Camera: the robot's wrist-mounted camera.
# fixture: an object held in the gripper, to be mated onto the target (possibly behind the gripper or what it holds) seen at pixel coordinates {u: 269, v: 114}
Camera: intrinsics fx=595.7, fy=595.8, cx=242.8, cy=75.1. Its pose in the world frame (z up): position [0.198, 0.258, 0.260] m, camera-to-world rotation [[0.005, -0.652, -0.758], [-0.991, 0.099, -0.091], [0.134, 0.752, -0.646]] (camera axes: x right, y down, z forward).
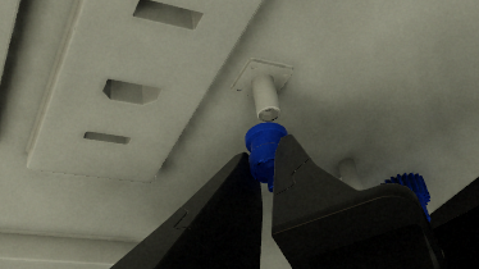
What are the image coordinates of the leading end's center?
x=266, y=136
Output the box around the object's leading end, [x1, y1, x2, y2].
[244, 121, 287, 150]
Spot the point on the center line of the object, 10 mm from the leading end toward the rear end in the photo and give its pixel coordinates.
x=269, y=159
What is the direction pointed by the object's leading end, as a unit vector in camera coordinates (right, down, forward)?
[-0.08, -0.68, 0.73]
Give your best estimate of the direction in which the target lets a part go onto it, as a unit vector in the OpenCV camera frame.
[-0.13, -0.75, 0.65]
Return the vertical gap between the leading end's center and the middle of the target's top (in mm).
8.1 mm
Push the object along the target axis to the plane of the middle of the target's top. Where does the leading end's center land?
x=262, y=116
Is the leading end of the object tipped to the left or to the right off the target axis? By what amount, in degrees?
Right, 2 degrees
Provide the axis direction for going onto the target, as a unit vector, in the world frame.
[0.00, 0.00, -1.00]
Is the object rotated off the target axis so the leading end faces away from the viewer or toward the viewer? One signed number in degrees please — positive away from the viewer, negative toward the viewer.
7
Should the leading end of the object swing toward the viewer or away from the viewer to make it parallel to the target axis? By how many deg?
Toward, 7 degrees
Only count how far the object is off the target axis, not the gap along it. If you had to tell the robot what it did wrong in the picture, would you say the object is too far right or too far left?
I'd say it's too far left.
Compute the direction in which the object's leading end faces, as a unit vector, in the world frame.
[-0.11, -0.05, -0.99]
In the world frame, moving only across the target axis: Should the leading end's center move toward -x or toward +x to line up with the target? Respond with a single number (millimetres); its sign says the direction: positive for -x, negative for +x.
-0.6
